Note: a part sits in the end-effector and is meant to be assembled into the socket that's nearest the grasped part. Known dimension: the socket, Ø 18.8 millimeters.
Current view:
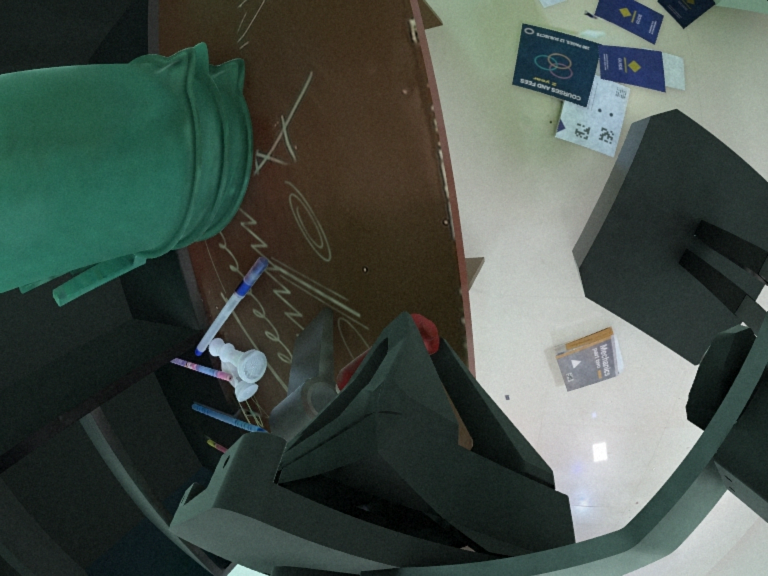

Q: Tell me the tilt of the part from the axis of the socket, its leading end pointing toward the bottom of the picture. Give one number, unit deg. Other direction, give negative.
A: -1

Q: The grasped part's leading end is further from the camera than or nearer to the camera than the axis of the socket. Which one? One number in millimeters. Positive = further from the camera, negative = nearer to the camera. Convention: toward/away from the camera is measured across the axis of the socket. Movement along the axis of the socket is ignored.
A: 4

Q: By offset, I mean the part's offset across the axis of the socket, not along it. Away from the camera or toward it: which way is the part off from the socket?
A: away
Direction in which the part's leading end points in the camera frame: [-0.60, 0.55, 0.58]
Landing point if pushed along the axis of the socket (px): [330, 398]
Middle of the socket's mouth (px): [326, 401]
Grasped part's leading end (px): [342, 389]
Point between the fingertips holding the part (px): [415, 334]

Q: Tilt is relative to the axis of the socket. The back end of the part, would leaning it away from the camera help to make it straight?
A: Yes
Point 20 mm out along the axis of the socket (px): [345, 387]
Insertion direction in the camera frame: [-0.62, 0.58, 0.53]

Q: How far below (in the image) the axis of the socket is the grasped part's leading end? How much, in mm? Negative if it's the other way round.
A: 0
